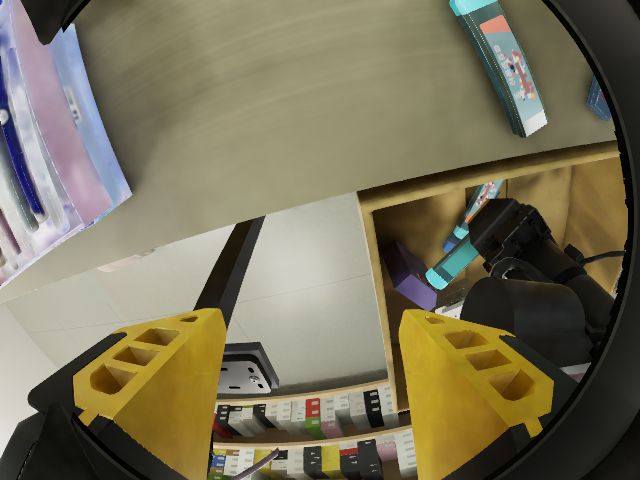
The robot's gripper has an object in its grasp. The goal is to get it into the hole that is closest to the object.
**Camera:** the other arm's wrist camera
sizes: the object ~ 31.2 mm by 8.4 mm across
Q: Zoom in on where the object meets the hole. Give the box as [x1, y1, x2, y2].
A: [400, 220, 500, 320]
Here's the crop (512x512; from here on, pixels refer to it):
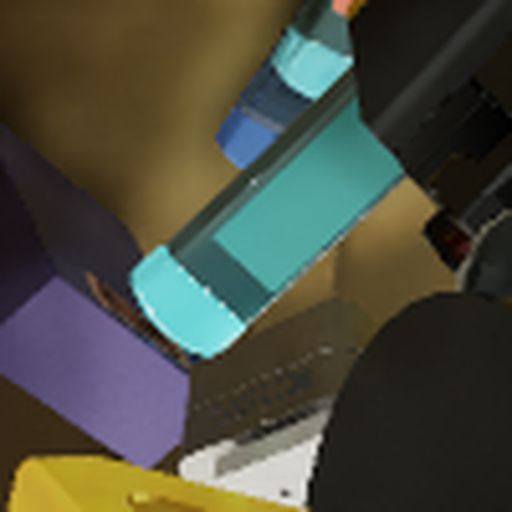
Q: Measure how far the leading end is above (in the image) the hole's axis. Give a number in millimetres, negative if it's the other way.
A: -4.0
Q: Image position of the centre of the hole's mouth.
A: [140, 322]
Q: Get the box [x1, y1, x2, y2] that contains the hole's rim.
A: [93, 278, 185, 365]
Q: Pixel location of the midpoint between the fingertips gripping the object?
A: [457, 29]
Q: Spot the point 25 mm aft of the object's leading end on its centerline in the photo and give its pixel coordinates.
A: [238, 256]
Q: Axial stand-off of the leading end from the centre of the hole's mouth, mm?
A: 2.7 mm
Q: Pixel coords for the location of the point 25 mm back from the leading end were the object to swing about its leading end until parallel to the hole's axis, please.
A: [238, 256]
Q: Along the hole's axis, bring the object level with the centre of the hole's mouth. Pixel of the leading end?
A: [152, 334]
